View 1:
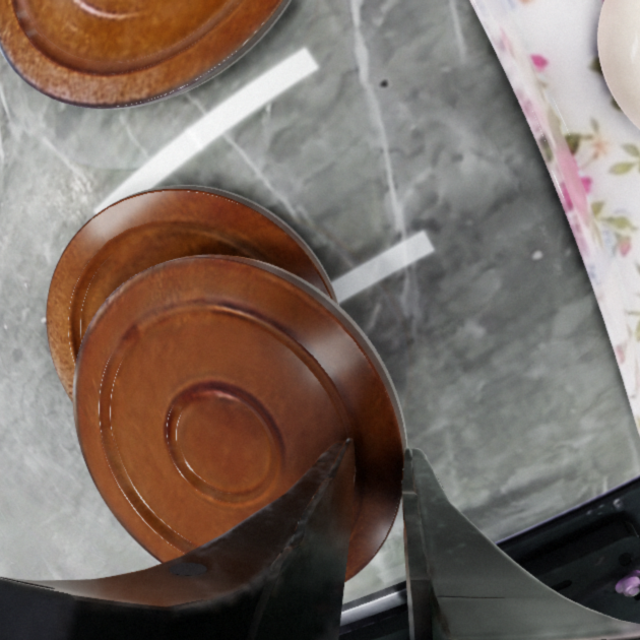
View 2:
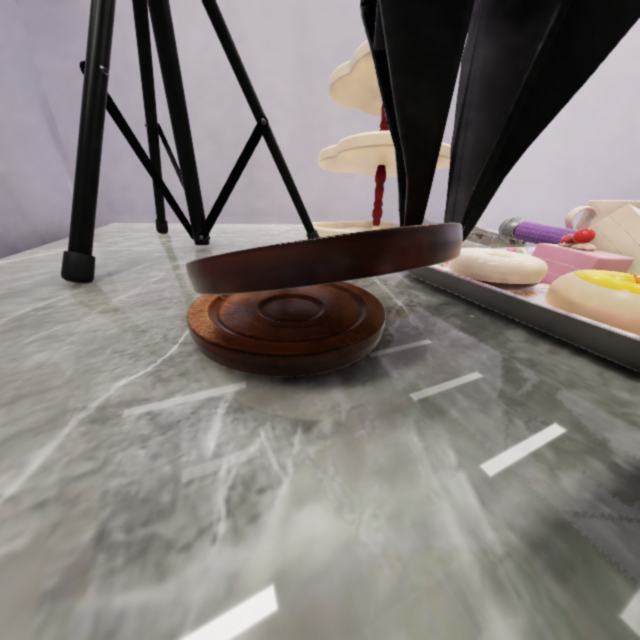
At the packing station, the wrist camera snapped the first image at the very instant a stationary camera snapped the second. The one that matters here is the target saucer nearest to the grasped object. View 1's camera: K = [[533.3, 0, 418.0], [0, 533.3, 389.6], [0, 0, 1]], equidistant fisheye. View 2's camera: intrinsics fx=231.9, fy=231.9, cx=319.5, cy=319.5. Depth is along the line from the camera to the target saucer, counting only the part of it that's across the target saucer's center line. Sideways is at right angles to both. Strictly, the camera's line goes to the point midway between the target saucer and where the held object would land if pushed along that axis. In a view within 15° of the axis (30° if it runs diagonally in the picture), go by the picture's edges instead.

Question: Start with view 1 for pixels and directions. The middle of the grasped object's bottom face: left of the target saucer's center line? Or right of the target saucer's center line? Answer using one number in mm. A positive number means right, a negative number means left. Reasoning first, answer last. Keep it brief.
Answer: Leading end at x=230, y=437, target saucer at x=182, y=353
Gap along the axis ≈ 24.5 mm
Pushed straight on, it lands at x=245, y=397
Its miss has a component of 76.7 px right
Scale that way ≈ 2.86 px/mm
Offset = 76.7 / 2.86 = 26.8 mm
Final answer: 26.8
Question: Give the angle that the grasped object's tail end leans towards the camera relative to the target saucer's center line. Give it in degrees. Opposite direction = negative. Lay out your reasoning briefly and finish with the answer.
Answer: Leading end at x=230, y=437
10 mm back along its center line: x=215, y=451
If it were straight, that would be at x=223, y=457
The difference has a component of 1.2 px closer to the camera
At about 2.57 px/mm, that's 1.2 / 2.57 = 0.5 mm
Its tail end leans asin(0.5 / 10) = 3° that way, so its leading end points farther from the camera
Final answer: 3
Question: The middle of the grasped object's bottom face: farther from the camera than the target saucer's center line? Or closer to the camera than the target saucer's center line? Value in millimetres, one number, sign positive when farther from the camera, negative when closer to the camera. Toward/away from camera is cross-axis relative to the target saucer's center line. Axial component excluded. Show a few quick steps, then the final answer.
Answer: View 1: leading end at x=230, y=437, target saucer at x=182, y=353
View 2: leading end at x=323, y=271, target saucer at x=291, y=300
Let g be the gap along the axis, d the offset away from view 1's camera, and s the offset to the right in view 1
s ≈ 26.8 mm
In view 1 it looks 13.0 mm out along the axis: 0.54 g + 0.83 d - 0.11 s = 13.0
In view 2 it looks 13.9 mm out along the axis: 0.92 g - 0.26 d - 0.29 s = 13.9
Solving: g = 24.5 mm, d = 3.3 mm
Final answer: 3.3
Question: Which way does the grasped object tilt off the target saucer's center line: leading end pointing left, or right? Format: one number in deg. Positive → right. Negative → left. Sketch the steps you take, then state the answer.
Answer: Leading end at x=230, y=437
10 mm back along its center line: x=215, y=451
If it were straight, that would be at x=223, y=457
The difference has a component of 9.3 px left
At about 3.35 px/mm, that's 9.3 / 3.35 = 2.8 mm
Its tail end leans asin(2.8 / 10) = 16° that way, so its leading end points right
Final answer: 16
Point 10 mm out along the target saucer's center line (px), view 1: x=173, y=366
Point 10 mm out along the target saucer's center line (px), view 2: x=290, y=285
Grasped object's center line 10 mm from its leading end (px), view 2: x=320, y=249
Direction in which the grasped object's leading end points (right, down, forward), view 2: [0.14, 0.96, 0.26]
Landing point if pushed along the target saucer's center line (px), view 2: x=321, y=317
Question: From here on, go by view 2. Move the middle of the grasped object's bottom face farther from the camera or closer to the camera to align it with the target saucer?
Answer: Farther
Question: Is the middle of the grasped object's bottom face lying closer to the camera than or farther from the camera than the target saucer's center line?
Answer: Closer
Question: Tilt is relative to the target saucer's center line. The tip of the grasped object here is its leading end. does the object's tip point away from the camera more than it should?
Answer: no
